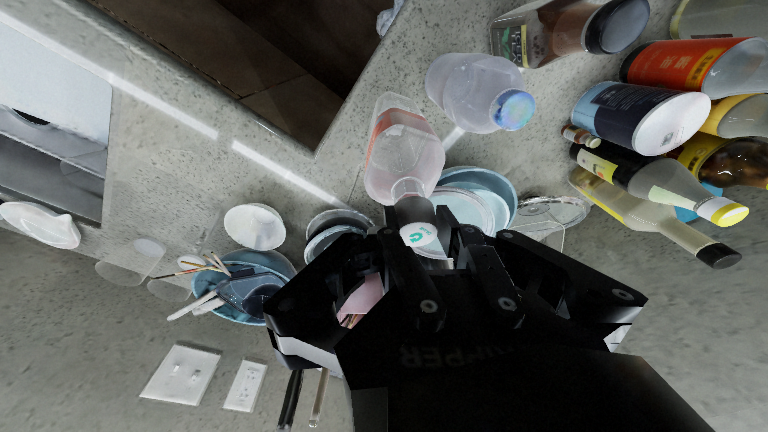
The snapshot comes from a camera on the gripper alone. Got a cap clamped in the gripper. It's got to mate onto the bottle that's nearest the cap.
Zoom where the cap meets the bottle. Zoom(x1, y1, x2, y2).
zoom(360, 160, 460, 260)
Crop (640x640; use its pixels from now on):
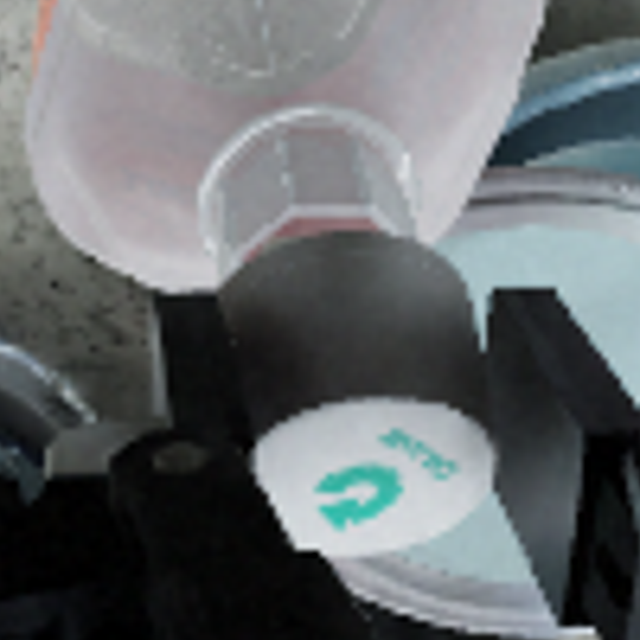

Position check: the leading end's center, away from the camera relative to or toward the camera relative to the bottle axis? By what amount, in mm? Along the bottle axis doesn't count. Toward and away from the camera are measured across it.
Toward, 8.2 mm

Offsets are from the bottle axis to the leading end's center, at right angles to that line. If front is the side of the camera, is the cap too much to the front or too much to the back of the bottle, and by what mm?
Too much to the front, 8.2 mm.

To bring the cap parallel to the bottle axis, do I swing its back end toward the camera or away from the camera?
Toward

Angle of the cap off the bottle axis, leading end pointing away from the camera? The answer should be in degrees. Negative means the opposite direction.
-13
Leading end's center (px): [334, 327]
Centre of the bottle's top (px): [322, 291]
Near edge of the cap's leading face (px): [313, 231]
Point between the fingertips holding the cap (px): [345, 365]
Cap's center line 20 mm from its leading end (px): [355, 460]
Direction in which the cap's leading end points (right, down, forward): [-0.04, -0.75, 0.66]
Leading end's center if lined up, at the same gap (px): [341, 380]
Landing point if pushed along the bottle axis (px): [316, 239]
